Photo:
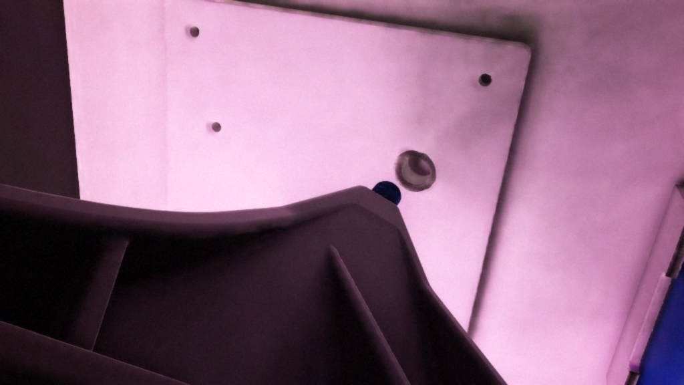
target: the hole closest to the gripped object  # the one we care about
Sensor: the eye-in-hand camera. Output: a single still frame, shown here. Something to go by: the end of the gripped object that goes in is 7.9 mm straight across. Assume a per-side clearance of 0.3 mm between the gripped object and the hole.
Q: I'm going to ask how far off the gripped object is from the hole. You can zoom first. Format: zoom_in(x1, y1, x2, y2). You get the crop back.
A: zoom_in(360, 100, 470, 210)
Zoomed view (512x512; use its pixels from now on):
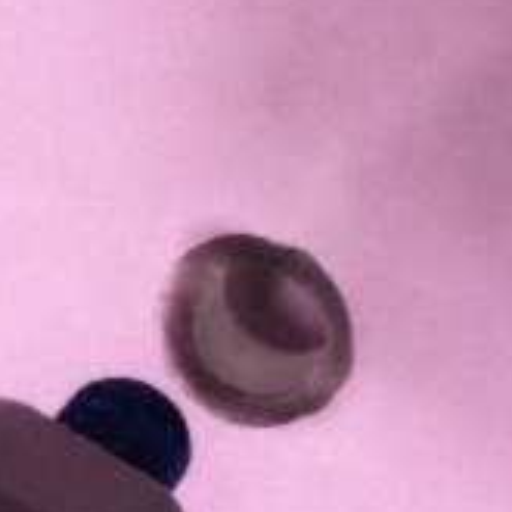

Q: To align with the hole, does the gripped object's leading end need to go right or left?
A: right

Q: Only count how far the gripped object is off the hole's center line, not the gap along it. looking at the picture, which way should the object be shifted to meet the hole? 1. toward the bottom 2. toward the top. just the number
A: 2

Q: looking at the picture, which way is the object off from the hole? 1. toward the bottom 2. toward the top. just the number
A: 1

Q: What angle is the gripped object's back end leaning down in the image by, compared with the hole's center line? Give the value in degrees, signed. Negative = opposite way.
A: 1.1

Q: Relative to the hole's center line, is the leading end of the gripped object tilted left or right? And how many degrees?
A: 0.6 deg right
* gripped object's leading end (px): (125, 439)
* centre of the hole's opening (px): (257, 333)
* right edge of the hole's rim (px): (325, 341)

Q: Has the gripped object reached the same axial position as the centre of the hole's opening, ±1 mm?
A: no
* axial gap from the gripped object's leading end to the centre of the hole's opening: 18.9 mm
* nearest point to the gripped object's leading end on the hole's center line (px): (183, 435)
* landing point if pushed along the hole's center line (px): (205, 337)
